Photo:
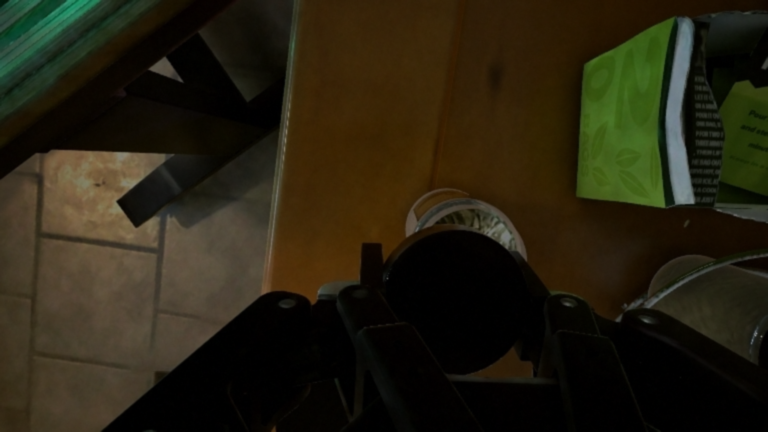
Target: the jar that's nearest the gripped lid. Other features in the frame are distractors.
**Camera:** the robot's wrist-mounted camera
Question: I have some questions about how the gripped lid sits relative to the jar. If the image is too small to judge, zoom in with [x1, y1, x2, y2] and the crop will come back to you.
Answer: [340, 150, 610, 420]
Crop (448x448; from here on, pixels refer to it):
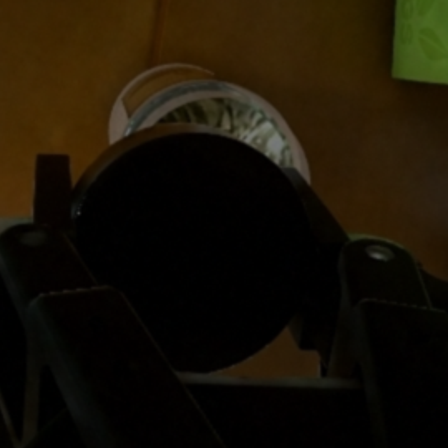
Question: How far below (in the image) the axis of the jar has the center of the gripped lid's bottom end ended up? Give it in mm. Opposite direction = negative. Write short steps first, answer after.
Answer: Leading end at (177,237), jar at (210,177)
Gap along the axis ≈ 32.2 mm
Pushed straight on, it lands at (162,198)
Its miss has a component of 21.2 px down in the image
Scale that way ≈ 4.25 px/mm
Offset = 21.2 / 4.25 = 5.0 mm
=> 5.0
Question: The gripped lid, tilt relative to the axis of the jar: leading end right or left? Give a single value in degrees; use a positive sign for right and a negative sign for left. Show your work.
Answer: Leading end at (177,237)
10 mm back along its center line: (188,253)
If it were straight, that would be at (183,253)
The difference has a component of 5.4 px right
At about 5.62 px/mm, that's 5.4 / 5.62 = 1.0 mm
Its back end leans asin(1.0 / 10) = 6° that way, so its leading end points left
=> -6
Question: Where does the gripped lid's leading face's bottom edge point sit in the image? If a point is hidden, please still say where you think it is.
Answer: (175,348)
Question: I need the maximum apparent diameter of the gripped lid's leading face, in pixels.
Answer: 233
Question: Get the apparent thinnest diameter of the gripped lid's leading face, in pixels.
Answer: 222
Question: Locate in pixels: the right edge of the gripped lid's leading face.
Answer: (290,235)
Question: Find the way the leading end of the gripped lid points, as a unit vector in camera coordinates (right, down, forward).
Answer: [-0.07, -0.13, 0.99]
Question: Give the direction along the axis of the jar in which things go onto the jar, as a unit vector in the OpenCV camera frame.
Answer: [0.02, -0.12, 0.99]
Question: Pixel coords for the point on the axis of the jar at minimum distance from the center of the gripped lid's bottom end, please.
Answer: (235,212)
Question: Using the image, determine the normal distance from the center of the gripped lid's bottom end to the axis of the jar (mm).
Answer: 12.1
